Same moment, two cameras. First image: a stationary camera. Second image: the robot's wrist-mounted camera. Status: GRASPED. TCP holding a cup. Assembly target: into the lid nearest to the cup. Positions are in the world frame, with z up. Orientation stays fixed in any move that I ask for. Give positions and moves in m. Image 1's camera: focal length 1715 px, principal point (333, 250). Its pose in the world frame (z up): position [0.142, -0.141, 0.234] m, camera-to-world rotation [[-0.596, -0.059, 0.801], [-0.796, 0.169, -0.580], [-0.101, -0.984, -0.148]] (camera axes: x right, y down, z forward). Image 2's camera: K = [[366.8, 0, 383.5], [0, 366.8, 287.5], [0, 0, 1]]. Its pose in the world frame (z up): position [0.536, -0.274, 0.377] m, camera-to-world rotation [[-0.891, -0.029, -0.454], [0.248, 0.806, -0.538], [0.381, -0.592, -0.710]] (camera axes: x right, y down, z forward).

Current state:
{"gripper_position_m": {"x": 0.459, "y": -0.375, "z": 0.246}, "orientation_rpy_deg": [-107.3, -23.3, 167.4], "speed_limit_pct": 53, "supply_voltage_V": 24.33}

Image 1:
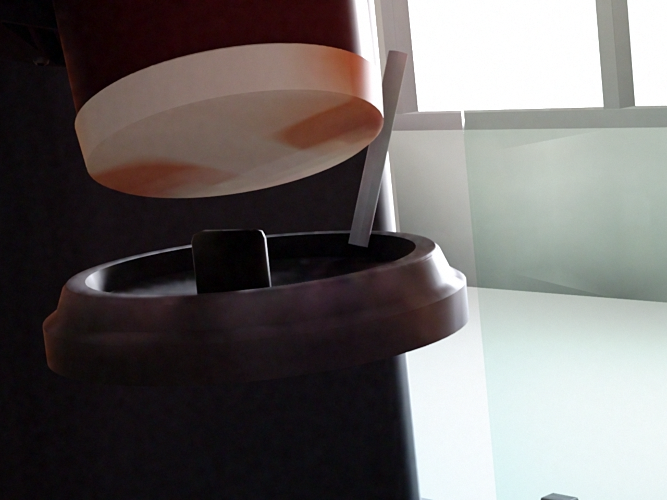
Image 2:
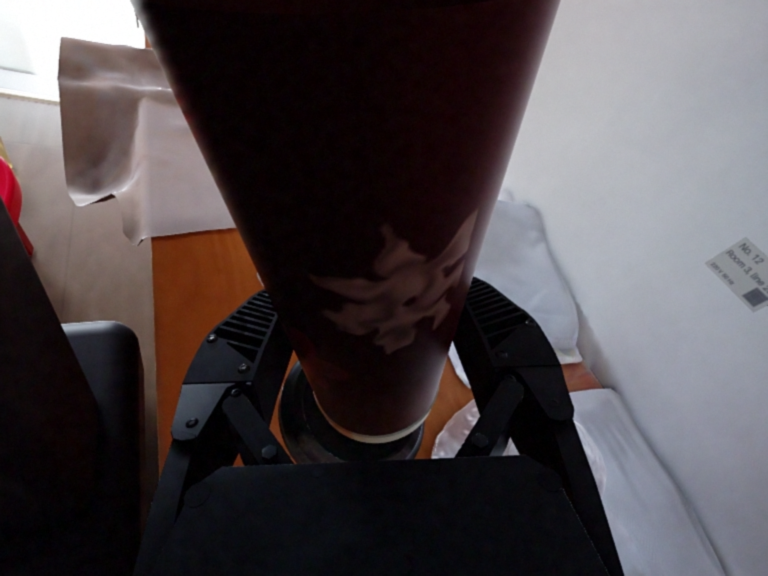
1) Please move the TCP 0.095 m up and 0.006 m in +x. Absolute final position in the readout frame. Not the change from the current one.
{"x": 0.465, "y": -0.375, "z": 0.341}
